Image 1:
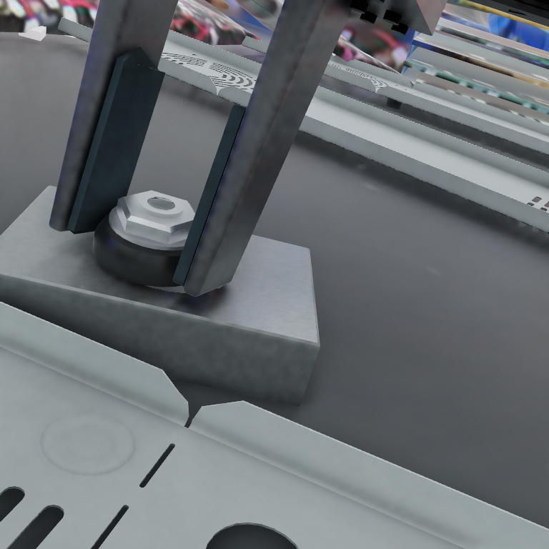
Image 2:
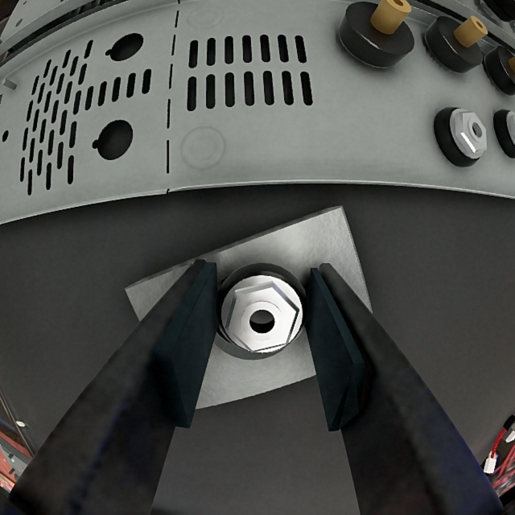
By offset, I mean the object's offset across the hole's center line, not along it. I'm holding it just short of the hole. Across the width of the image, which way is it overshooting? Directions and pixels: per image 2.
To the right.
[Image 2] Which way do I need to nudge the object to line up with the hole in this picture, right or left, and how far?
Left, 3.4 mm
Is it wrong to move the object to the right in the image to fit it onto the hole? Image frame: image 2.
Yes
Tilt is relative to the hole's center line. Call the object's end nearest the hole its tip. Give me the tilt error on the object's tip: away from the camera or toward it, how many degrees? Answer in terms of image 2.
Away from the camera, 4°
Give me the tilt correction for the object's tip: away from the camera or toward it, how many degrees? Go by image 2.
Toward the camera, 4°
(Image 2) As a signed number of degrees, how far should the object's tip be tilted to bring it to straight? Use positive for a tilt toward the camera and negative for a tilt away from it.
+4°
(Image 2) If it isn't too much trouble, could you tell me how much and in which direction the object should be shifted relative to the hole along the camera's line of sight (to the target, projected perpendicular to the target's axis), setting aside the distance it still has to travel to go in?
4.6 mm away from the camera
